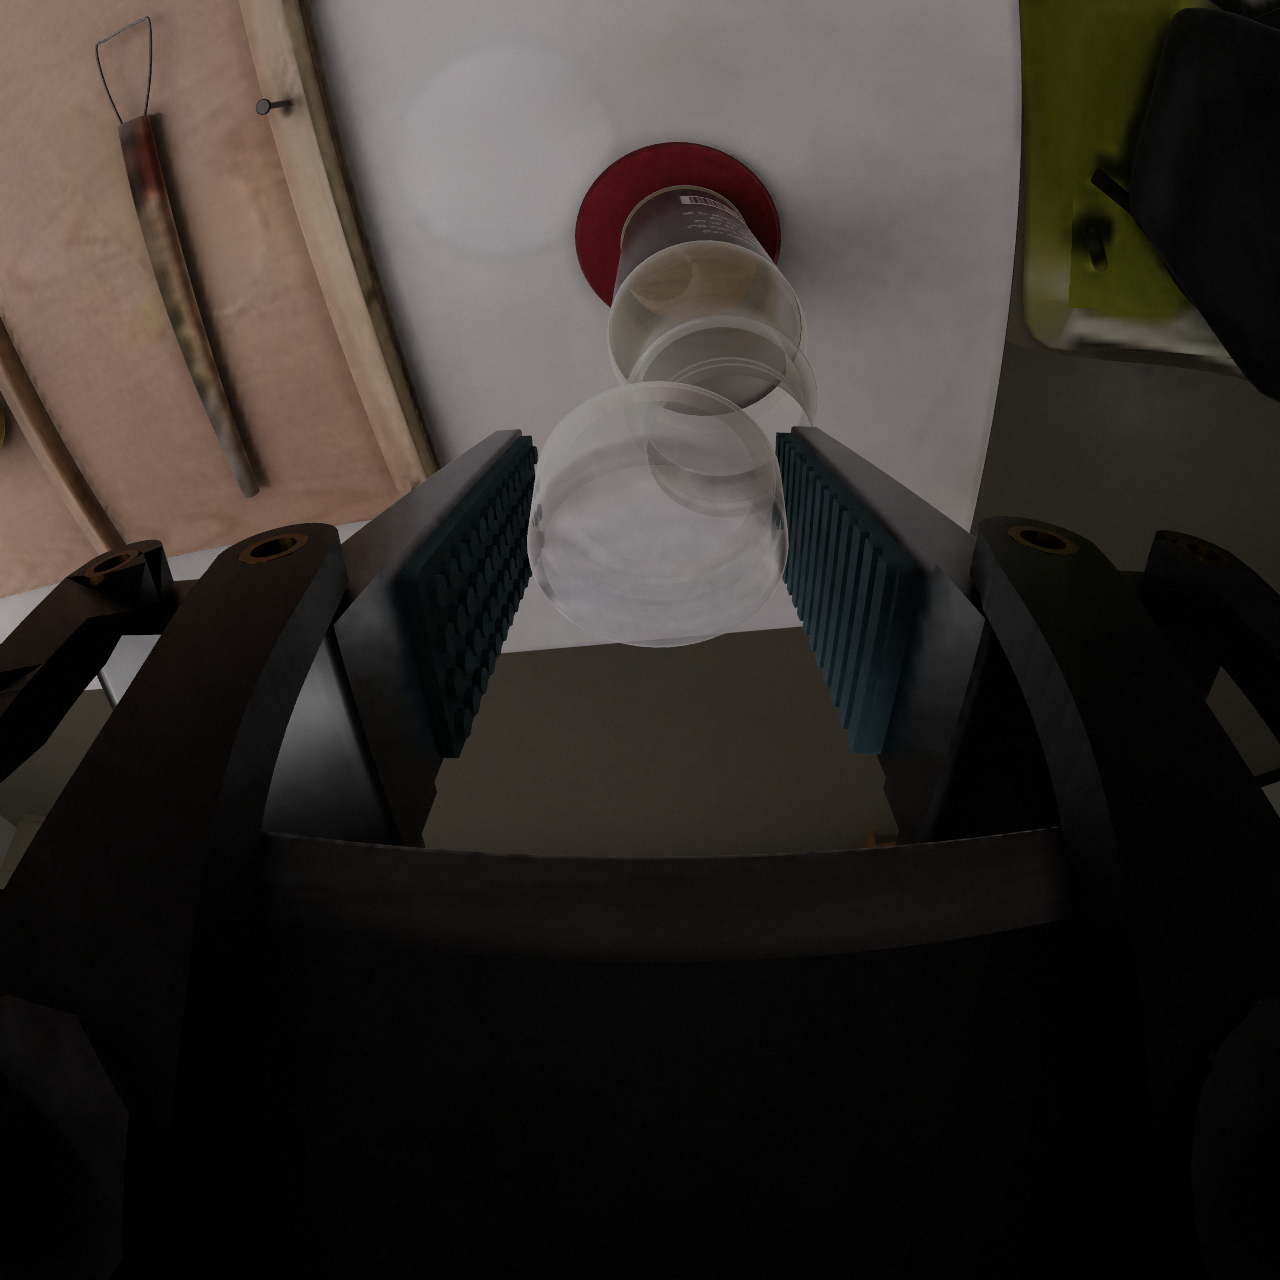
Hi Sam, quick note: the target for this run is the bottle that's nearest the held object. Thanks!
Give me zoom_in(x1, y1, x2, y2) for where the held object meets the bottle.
zoom_in(360, 160, 910, 710)
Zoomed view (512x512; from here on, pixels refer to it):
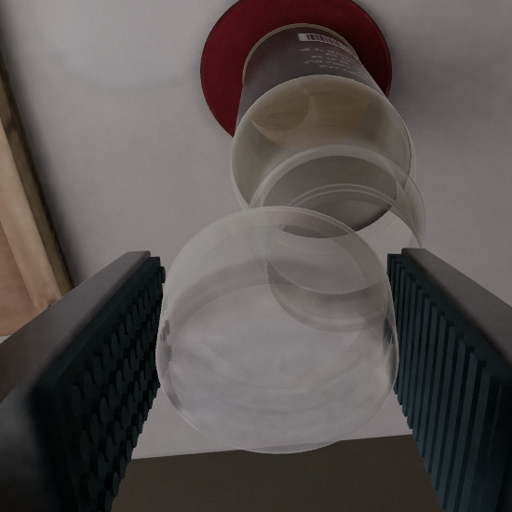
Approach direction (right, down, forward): [0.01, -0.74, 0.67]
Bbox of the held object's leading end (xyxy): [164, 202, 390, 389]
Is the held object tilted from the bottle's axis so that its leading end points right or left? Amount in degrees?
Right, 1°
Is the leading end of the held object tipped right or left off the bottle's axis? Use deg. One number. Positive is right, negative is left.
1
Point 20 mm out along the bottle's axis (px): [354, 318]
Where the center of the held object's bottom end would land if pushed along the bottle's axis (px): [276, 262]
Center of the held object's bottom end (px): [277, 305]
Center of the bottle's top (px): [344, 263]
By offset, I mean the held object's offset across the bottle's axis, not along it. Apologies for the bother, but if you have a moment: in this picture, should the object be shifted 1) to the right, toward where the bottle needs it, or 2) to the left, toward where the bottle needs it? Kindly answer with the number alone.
1
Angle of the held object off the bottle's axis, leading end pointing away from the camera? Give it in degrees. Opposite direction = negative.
0
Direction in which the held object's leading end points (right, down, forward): [0.03, -0.74, 0.67]
